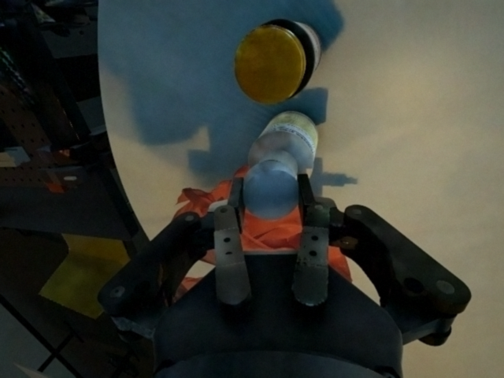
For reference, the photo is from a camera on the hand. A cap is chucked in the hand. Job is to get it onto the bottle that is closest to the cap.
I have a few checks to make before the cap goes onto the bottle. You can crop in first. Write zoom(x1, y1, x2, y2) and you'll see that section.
zoom(240, 120, 340, 220)
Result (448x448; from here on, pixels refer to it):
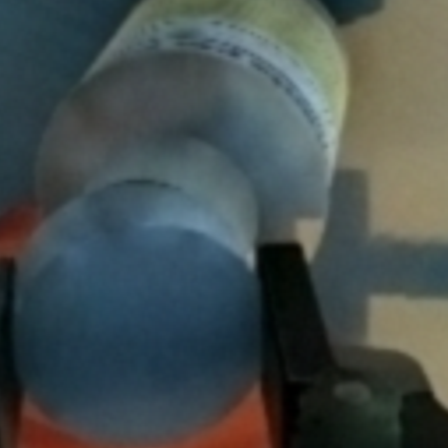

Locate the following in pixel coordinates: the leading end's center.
(131, 296)

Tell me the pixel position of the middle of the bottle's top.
(147, 262)

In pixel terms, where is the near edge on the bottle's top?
(180, 188)

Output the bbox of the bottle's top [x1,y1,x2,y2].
[61, 179, 237, 339]

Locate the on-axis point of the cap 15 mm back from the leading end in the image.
(141, 341)

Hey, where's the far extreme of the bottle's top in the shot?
(116, 330)

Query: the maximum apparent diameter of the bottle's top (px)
182 px

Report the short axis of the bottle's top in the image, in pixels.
154 px

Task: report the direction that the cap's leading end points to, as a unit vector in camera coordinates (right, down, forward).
[-0.04, -0.47, 0.88]

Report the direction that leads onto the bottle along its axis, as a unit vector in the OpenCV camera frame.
[0.28, -0.51, 0.81]

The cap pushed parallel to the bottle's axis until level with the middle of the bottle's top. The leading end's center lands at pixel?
(146, 263)

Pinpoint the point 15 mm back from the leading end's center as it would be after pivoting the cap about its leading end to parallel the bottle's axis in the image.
(109, 346)

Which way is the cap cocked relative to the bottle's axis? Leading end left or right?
left

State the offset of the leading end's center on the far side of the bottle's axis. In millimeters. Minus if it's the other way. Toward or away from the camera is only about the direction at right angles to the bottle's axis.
0.1

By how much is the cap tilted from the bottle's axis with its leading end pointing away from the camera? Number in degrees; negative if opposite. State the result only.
10

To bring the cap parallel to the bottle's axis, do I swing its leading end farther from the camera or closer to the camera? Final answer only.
closer
